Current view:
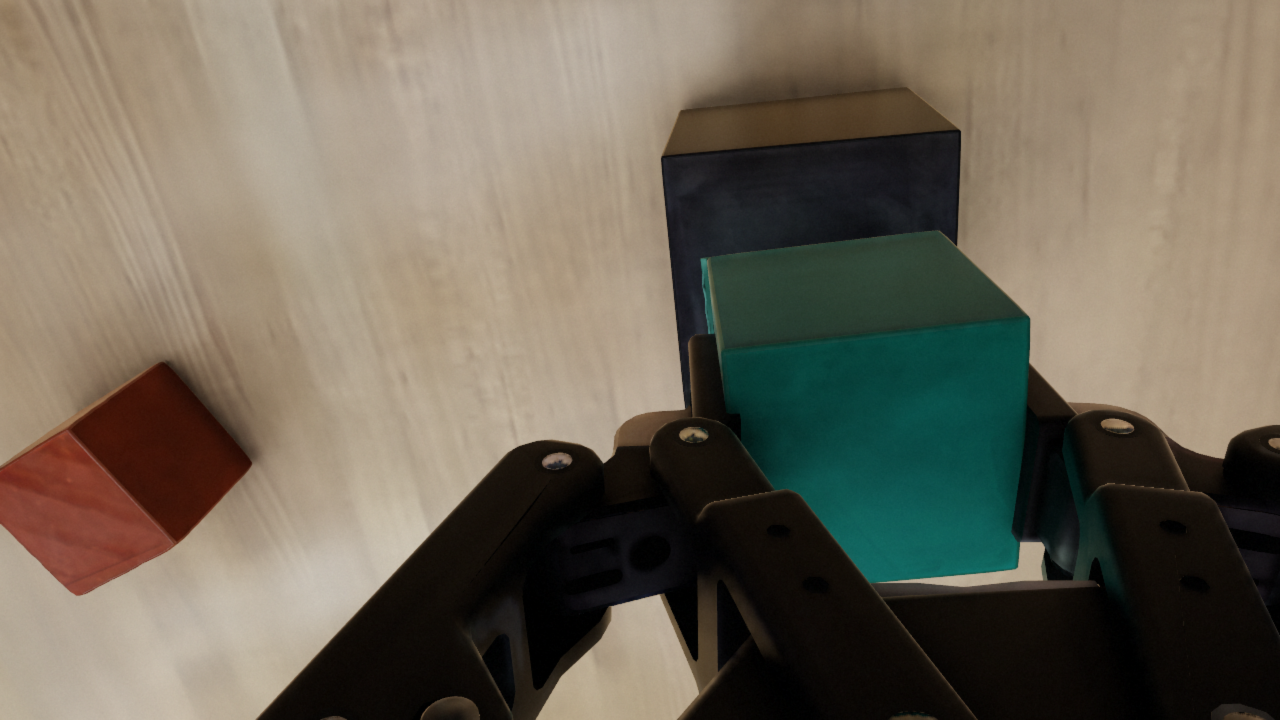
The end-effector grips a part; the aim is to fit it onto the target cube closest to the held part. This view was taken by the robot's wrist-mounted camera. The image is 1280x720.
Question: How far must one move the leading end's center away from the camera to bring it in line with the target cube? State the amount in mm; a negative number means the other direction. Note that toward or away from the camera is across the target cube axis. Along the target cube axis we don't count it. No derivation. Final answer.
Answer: -1

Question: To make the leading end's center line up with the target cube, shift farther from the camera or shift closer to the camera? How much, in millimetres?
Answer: 1 mm closer

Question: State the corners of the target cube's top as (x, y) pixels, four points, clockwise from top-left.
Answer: x=658, y=155, x=963, y=128, x=952, y=401, x=684, y=414

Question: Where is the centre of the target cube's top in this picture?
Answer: x=811, y=283

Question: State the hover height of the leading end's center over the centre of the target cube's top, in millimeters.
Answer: 37

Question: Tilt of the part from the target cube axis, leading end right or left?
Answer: Left

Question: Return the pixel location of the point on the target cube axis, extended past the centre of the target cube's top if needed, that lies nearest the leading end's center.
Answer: x=825, y=348

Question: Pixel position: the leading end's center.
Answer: x=823, y=350

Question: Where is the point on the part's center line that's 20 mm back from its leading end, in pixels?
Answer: x=841, y=395

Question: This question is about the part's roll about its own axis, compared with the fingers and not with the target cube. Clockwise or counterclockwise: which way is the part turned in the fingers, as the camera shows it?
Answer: counterclockwise

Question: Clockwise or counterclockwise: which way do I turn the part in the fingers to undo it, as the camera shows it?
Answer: clockwise

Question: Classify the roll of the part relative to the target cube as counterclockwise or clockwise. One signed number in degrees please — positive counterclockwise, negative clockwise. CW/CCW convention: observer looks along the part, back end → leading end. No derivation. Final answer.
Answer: 1

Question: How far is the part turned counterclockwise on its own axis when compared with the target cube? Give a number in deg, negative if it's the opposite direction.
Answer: 1

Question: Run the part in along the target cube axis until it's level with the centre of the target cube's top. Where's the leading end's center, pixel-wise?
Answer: x=809, y=286
